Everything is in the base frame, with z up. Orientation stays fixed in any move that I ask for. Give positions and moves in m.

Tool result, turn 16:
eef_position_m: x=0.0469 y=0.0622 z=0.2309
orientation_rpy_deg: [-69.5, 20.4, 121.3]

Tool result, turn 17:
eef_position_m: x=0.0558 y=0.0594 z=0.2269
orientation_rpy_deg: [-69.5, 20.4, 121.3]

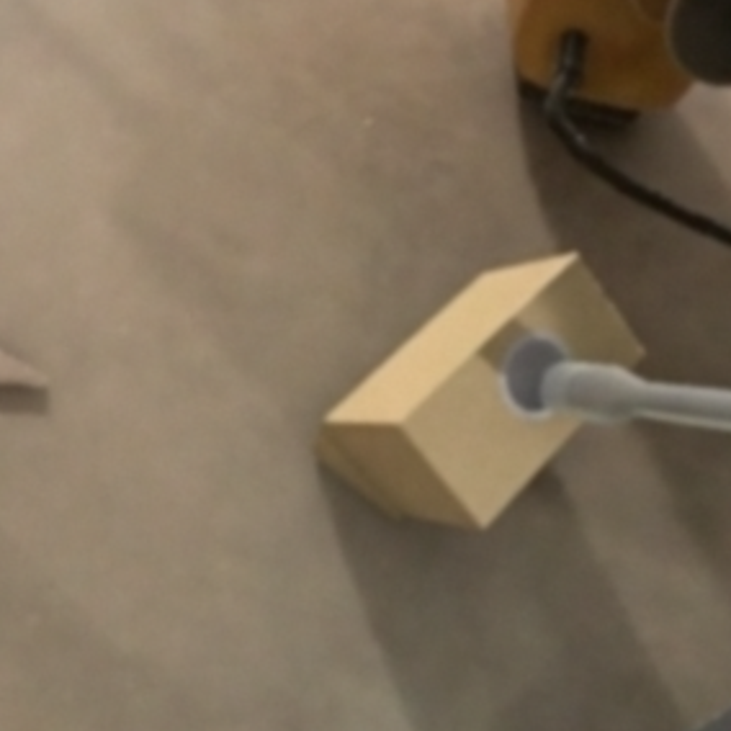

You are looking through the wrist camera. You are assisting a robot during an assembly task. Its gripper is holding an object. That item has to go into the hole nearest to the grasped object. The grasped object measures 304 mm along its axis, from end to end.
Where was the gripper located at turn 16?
x=0.0469 y=0.0622 z=0.2309
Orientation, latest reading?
[-69.5, 20.4, 121.3]
